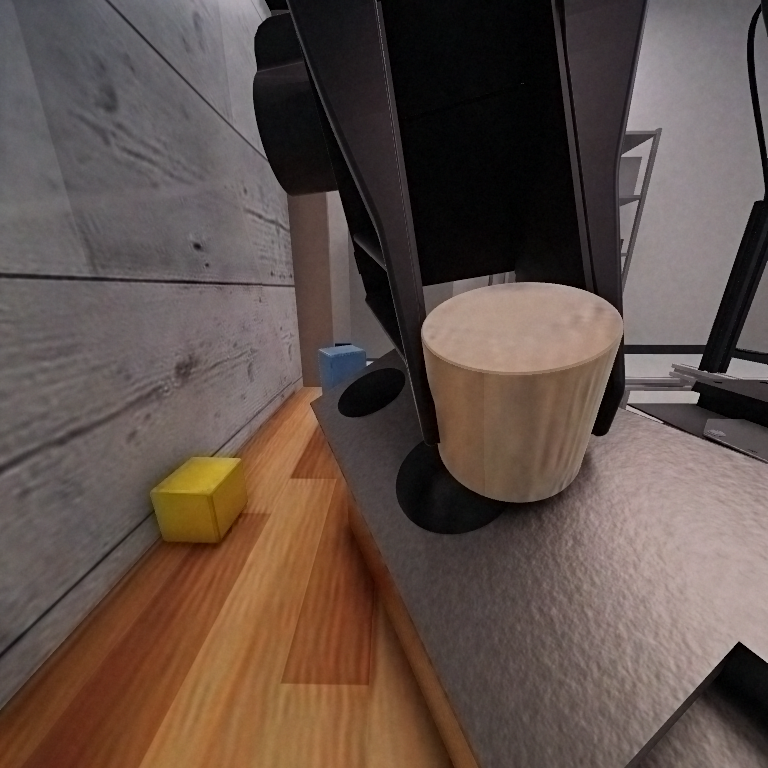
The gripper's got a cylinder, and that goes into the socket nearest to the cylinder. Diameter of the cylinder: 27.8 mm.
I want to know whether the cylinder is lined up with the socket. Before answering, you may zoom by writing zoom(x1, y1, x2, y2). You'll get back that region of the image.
zoom(338, 250, 768, 680)
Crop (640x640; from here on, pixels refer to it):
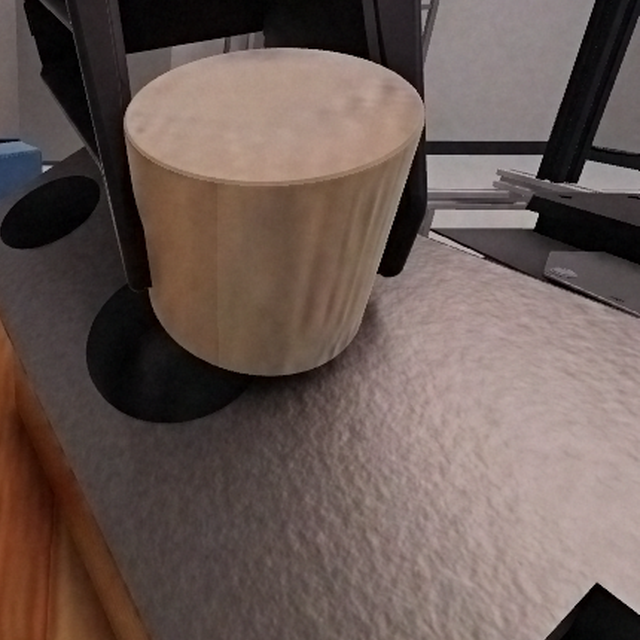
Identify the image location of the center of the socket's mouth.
(170, 332)
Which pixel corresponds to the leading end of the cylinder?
(247, 286)
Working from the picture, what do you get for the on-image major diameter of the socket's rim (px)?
186 px
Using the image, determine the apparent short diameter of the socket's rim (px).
154 px
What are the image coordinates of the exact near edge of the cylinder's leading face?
(290, 376)
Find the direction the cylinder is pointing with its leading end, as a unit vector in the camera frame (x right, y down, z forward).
[0.21, 0.77, 0.60]
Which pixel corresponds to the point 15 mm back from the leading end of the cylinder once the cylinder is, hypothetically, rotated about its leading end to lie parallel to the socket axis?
(222, 207)
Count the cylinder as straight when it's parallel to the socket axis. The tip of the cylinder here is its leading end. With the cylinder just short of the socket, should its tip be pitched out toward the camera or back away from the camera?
Out toward the camera
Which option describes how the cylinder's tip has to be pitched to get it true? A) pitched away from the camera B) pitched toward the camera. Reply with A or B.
B
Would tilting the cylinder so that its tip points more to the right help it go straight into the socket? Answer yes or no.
yes
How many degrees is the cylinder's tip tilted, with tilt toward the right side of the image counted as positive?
-12°
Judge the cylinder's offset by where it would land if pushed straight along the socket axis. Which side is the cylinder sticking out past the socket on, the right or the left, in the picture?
right
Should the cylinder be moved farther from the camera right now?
Yes
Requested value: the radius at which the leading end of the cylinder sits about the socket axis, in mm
12.9 mm
